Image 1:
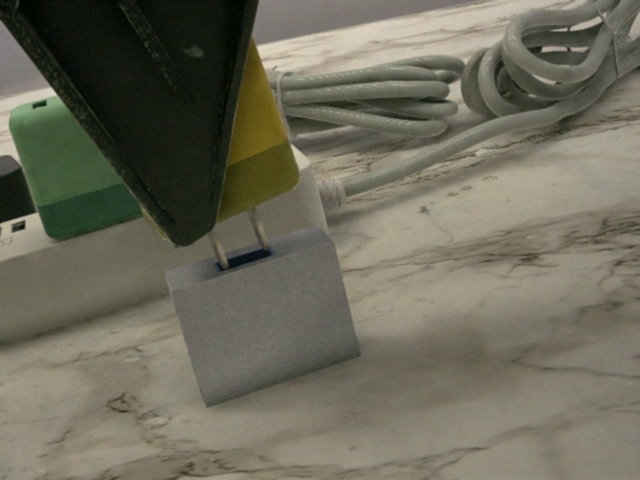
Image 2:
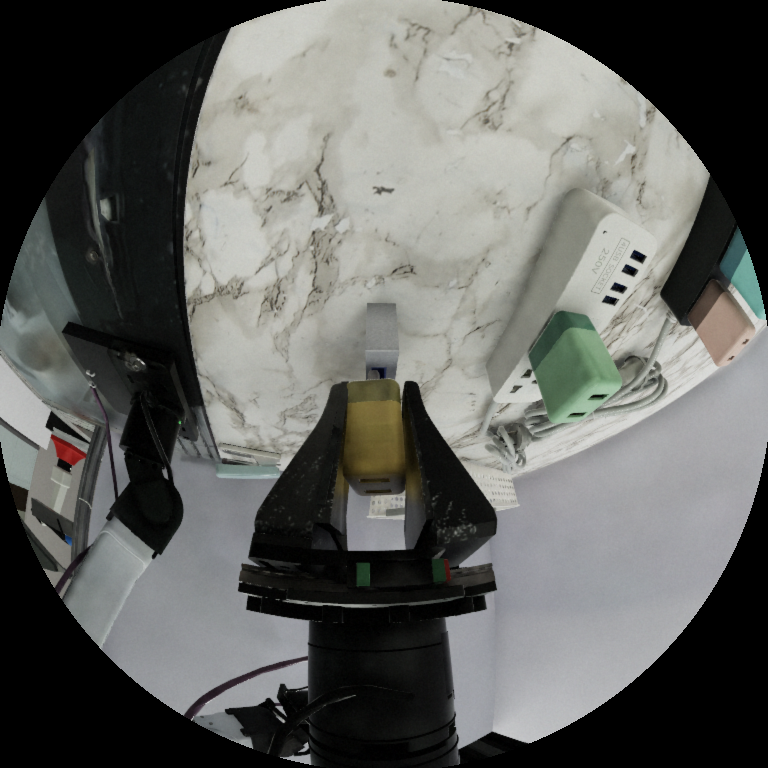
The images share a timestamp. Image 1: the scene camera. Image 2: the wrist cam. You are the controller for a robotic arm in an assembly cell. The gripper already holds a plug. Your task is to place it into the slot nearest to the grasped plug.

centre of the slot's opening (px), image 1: [244, 259]
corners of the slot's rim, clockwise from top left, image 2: [372, 368], [385, 368], [384, 383], [371, 383]
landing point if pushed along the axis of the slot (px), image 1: [246, 261]
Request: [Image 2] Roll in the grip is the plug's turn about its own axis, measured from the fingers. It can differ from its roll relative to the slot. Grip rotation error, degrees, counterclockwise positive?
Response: +6°
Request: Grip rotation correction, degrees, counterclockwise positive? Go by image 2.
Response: -6°
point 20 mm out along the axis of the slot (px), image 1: [226, 193]
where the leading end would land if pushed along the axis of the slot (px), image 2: [374, 376]
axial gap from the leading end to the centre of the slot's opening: 1.1 mm
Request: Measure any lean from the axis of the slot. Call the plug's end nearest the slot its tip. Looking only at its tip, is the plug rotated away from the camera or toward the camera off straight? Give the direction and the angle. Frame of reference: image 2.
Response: Away from the camera, 5°
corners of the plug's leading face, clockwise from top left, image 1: [219, 265], [265, 244], [271, 249], [225, 270]
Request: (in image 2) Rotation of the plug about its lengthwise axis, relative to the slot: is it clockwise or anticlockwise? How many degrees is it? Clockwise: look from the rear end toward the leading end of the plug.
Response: 7° anticlockwise
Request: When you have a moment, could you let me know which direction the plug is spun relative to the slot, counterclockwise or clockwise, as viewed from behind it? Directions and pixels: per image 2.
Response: Counterclockwise
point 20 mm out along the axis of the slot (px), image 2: [378, 407]
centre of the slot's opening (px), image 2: [378, 376]
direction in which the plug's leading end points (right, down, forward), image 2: [-0.03, -0.79, 0.61]
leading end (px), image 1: [245, 257]
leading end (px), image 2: [374, 378]
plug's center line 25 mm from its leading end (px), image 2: [375, 416]
